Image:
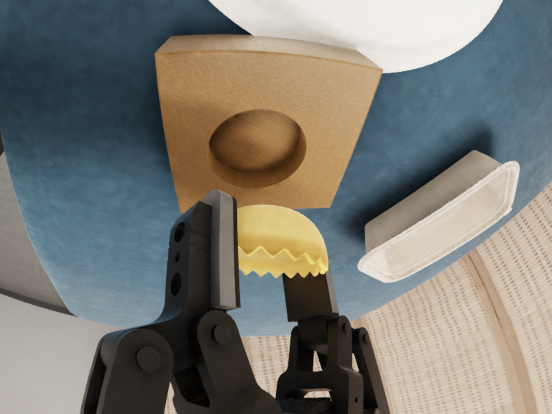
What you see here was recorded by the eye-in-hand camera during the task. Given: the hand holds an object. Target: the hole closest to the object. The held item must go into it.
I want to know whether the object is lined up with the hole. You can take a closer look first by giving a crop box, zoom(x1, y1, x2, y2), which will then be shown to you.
zoom(120, 80, 420, 380)
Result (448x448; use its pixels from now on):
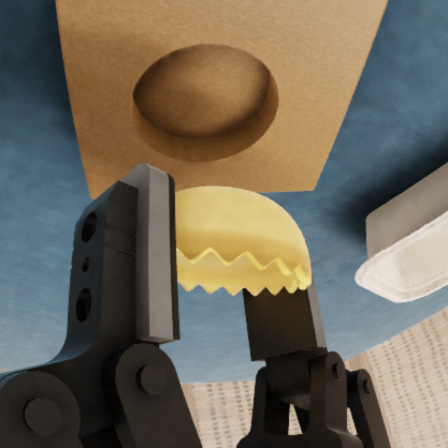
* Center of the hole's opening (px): (205, 109)
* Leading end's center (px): (223, 203)
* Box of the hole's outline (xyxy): [130, 44, 278, 162]
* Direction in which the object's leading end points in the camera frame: [0.07, -0.91, 0.40]
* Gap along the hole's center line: 37.1 mm
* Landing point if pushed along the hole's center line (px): (208, 116)
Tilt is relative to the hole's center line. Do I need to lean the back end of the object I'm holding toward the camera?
Yes.
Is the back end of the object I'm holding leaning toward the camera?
No.
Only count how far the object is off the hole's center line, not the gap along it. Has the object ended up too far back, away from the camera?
Yes
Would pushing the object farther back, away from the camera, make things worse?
Yes
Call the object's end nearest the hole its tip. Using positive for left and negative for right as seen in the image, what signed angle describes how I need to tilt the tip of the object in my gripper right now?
14°
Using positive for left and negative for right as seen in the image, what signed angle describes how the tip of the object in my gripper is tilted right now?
-14°
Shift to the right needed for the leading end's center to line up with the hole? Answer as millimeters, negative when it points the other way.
-0.5
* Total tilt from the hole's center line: 20 deg
